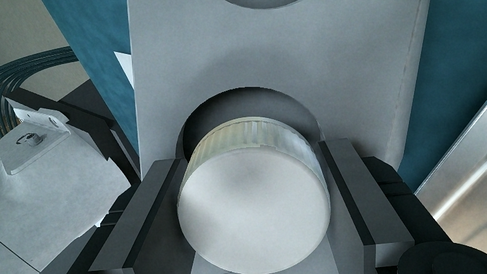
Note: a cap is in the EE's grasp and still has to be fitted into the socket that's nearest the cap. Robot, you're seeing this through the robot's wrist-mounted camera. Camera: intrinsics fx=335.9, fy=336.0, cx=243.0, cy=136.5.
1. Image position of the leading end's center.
(253, 178)
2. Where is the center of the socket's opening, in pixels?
(251, 161)
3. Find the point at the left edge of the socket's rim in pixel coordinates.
(175, 162)
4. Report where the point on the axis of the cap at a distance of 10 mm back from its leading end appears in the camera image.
(253, 200)
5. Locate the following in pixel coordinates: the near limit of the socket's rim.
(250, 86)
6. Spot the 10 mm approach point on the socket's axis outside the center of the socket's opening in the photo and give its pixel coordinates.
(251, 181)
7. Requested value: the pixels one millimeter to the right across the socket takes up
3.9
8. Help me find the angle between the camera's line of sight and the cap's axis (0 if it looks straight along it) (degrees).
29
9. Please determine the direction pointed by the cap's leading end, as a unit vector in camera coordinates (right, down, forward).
[0.03, -0.37, 0.93]
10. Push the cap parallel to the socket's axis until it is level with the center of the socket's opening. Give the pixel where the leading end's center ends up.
(253, 173)
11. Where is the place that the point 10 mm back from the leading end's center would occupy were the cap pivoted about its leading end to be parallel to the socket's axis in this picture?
(253, 200)
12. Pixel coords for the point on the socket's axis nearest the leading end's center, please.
(251, 166)
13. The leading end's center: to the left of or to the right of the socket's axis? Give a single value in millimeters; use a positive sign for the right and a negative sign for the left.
0.6
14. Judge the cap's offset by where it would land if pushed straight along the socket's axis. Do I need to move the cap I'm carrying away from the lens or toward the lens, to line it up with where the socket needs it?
I need to move it toward the lens.
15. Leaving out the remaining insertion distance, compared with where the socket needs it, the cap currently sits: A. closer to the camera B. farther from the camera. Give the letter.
B
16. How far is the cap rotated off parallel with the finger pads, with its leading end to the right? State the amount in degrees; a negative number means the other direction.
0
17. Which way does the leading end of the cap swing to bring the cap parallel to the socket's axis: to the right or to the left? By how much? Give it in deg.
1° left
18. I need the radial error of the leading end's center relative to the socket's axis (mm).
3.3
